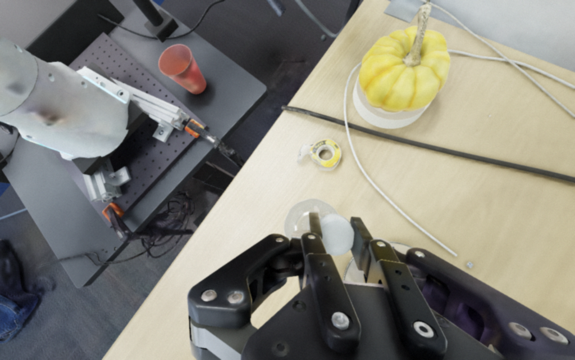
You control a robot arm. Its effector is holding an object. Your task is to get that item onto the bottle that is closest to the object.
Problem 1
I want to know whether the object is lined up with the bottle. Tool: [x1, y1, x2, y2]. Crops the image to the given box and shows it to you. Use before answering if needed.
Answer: [250, 170, 390, 310]
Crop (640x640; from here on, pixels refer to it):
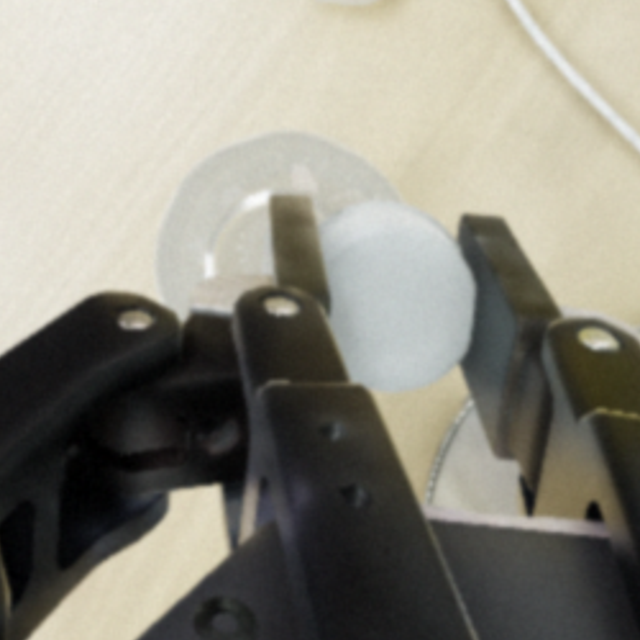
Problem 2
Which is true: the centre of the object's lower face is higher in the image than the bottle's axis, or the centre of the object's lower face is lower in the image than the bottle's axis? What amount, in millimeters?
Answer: Lower, 2.4 mm
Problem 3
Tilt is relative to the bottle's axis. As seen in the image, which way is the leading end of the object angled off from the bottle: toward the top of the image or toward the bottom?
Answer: top
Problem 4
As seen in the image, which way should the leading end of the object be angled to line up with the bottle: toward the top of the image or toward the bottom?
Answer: bottom
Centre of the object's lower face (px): (380, 286)
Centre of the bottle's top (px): (280, 268)
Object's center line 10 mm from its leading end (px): (390, 305)
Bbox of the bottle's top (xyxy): [216, 202, 346, 336]
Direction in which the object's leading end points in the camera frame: [0.06, -0.05, 1.00]
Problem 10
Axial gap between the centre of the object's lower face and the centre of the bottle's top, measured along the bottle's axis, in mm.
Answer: Unclear when looking along the axis: about 18 to 39 mm. A look from the side would help.
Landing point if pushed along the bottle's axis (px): (372, 281)
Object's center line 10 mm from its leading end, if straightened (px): (385, 289)
